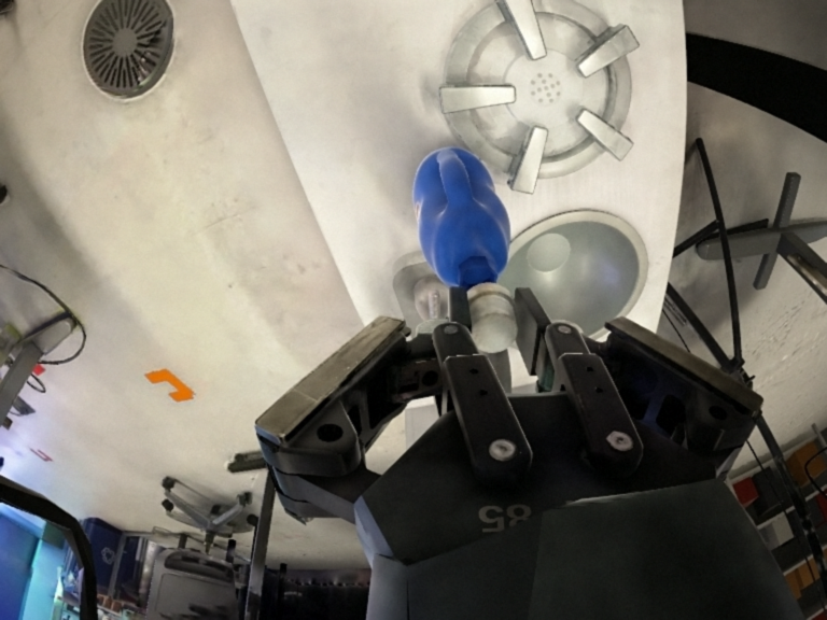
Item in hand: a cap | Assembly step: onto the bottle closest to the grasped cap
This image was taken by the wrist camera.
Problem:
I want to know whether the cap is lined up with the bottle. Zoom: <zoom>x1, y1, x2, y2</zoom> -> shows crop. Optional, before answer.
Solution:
<zoom>410, 240, 560, 390</zoom>
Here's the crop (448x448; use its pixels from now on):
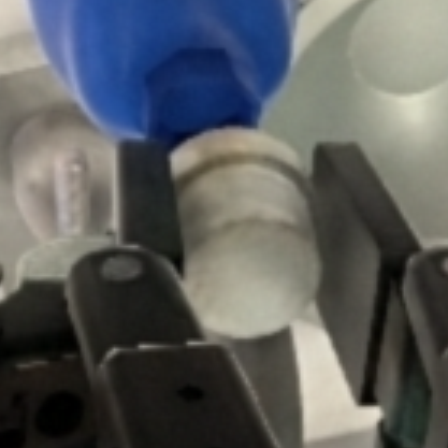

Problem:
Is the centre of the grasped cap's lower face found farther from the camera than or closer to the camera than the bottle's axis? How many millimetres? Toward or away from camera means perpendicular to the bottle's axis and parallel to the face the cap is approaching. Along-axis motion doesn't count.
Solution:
0 mm

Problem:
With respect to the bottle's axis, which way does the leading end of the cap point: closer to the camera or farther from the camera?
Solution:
farther

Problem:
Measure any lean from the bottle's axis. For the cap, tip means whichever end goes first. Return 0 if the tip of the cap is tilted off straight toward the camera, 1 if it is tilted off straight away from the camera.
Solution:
1

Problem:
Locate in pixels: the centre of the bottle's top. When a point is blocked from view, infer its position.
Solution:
(204, 123)

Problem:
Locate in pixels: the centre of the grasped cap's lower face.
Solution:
(230, 201)

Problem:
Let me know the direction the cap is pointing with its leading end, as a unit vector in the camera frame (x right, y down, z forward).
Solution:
[0.04, -0.45, 0.89]

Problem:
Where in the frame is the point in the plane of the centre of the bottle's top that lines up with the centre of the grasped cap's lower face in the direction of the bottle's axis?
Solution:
(207, 124)

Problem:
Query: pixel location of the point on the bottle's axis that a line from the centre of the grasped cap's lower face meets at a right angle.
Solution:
(226, 200)
